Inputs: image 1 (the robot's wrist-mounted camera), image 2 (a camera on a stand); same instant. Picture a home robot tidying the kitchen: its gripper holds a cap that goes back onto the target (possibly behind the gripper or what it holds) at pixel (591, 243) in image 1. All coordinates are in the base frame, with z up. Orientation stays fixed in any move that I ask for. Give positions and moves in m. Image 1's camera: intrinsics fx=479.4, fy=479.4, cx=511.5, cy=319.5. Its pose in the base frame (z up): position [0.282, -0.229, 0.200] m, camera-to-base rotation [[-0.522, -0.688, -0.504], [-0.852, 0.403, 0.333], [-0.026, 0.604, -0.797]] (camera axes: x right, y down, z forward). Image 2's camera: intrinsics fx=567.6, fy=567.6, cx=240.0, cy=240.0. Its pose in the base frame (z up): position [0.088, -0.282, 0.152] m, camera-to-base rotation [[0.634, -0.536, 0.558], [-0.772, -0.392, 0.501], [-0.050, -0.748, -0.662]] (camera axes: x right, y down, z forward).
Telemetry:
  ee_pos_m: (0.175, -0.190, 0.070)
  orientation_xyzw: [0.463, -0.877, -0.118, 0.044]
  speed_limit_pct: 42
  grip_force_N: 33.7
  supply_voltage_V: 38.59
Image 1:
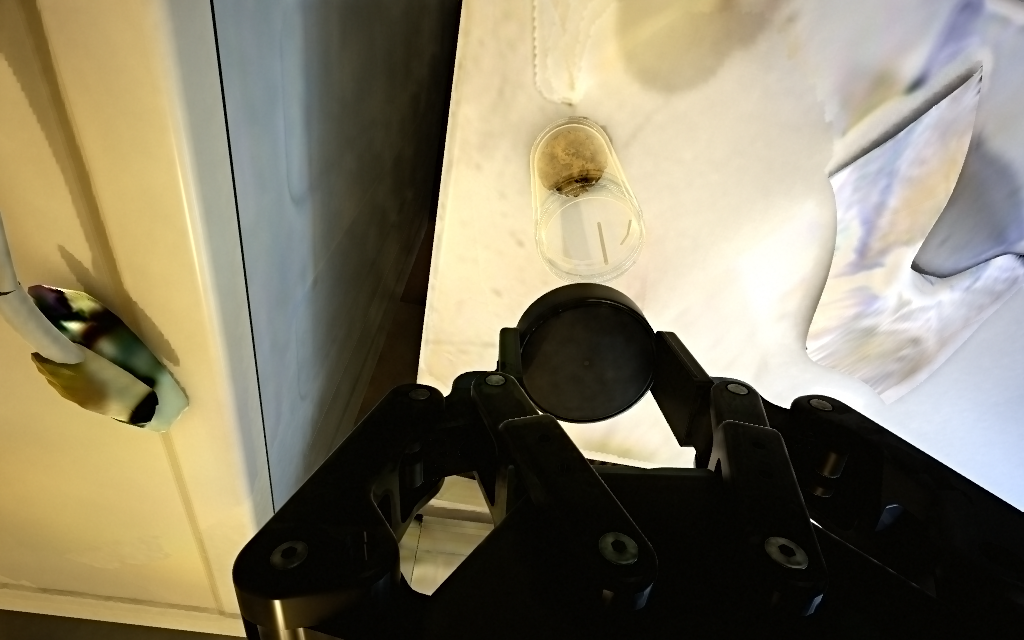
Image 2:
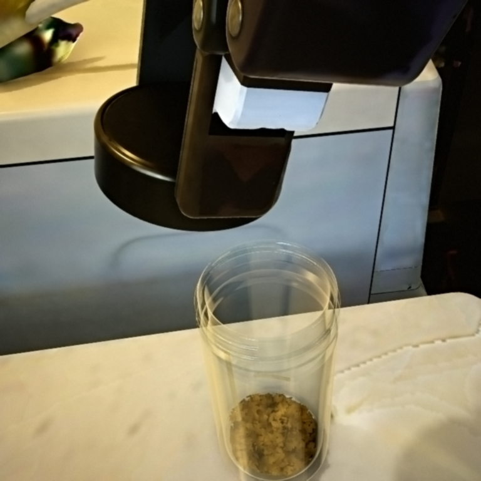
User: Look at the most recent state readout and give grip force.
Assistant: 33.7 N

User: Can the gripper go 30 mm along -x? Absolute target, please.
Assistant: (0.145, -0.190, 0.070)

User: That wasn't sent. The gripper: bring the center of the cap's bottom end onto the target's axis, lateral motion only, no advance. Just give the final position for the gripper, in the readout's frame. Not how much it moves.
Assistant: (0.187, -0.205, 0.070)
